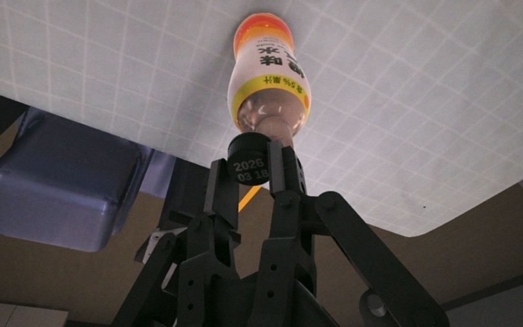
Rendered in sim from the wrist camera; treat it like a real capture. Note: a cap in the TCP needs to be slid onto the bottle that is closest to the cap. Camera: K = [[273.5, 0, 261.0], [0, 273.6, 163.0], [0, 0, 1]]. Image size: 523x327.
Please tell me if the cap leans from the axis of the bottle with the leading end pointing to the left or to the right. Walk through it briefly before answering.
Leading end at (252, 152)
10 mm back along its center line: (251, 162)
If it were straight, that would be at (252, 163)
The difference has a component of 1.3 px to the left
At about 1.68 px/mm, that's 1.3 / 1.68 = 0.8 mm
Its tail end leans asin(0.8 / 10) = 5° that way, so its leading end points to the right
Answer: right
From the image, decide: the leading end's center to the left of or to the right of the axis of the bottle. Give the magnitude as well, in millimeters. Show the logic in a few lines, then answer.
Leading end at (252, 152), bottle at (274, 150)
Gap along the axis ≈ 5.7 mm
Pushed straight on, it lands at (252, 146)
Its miss has a component of 21.8 px to the left
Scale that way ≈ 1.56 px/mm
Offset = 21.8 / 1.56 = 14.0 mm
Answer: 14.0 mm left
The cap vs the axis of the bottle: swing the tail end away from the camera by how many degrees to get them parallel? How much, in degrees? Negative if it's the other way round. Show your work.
If it were straight, the cap would be seen about 42° from end-on
It's seen about 39° from end-on
Its tail end leans 42 - 39 = 3° nearer to the camera, so its leading end points further from the camera
Answer: 3
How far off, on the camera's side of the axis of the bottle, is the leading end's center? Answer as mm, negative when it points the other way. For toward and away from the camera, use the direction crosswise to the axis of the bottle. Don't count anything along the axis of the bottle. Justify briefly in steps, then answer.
Leading end at (252, 152), bottle at (274, 150)
Gap along the axis ≈ 5.7 mm
Pushed straight on, it lands at (252, 146)
Its miss has a component of 5.9 px nearer to the camera
Scale that way ≈ 1.18 px/mm
Offset = 5.9 / 1.18 = 5.0 mm
Answer: 5.0
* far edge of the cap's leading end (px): (254, 170)
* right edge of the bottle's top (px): (294, 149)
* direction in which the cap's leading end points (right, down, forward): [0.04, -0.65, 0.75]
